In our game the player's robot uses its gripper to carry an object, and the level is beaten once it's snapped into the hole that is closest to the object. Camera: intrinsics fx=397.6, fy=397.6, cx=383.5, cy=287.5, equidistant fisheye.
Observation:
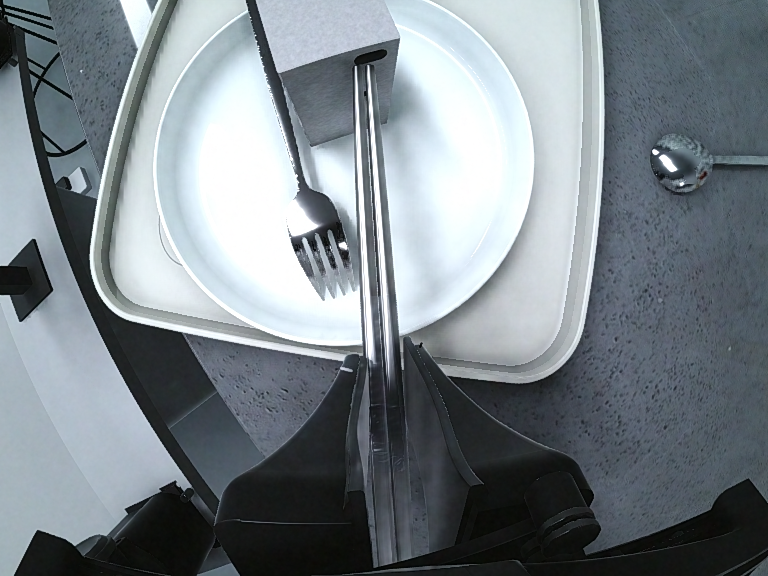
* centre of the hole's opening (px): (370, 57)
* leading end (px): (363, 66)
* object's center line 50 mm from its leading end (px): (372, 214)
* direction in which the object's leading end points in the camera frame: [-0.06, -1.00, -0.06]
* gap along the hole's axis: 2 mm
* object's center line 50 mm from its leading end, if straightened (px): (415, 206)
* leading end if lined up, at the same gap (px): (372, 61)
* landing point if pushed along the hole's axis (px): (361, 62)

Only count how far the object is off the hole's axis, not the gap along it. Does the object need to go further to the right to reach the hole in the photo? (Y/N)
Y

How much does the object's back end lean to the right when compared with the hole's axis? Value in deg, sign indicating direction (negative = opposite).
-15

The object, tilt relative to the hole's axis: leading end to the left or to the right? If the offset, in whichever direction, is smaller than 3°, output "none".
right

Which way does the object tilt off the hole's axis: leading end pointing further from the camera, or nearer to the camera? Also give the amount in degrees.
further, 2°

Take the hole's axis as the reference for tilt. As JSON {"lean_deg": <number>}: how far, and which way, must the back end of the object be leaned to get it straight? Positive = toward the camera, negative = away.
{"lean_deg": -2}

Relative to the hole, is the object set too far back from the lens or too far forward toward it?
Too far back from the lens, 1 mm.

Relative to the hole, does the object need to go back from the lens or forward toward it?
Forward toward the lens, 1 mm.
